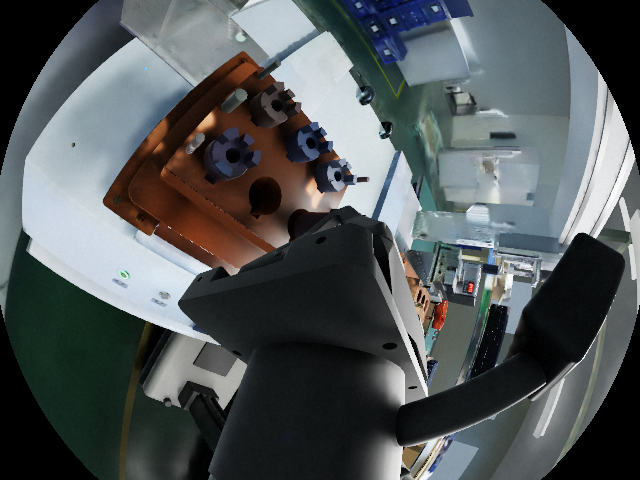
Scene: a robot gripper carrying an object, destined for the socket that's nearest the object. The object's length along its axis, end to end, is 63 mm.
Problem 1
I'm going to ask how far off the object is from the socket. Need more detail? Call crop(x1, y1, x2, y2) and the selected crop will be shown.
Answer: crop(240, 180, 340, 280)
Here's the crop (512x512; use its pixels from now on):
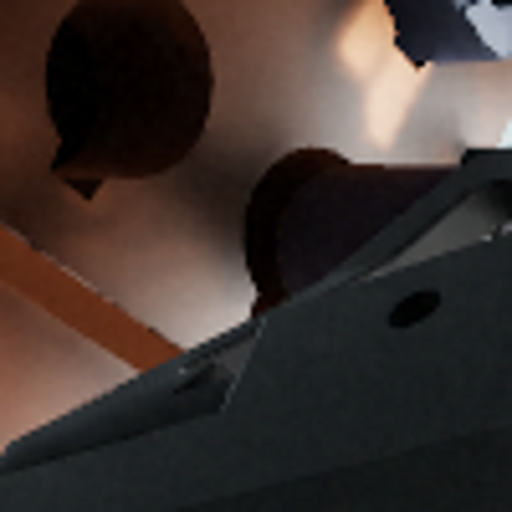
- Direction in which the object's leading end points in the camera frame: [-0.59, -0.11, 0.80]
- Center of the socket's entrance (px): (309, 246)
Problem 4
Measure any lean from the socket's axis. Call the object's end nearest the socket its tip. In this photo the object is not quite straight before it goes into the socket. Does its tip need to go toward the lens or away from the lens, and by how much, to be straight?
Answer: Toward the lens, 9.0°
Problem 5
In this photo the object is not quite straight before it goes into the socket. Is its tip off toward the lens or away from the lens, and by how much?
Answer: Away from the lens, 9.0°
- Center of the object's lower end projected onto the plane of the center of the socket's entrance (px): (321, 248)
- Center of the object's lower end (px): (349, 251)
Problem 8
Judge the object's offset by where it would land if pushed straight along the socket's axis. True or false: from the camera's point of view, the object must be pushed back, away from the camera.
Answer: False
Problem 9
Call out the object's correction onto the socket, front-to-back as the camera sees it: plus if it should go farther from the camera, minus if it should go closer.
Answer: -2.8 mm
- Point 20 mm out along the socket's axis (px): (394, 255)
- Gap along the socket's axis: 6.7 mm
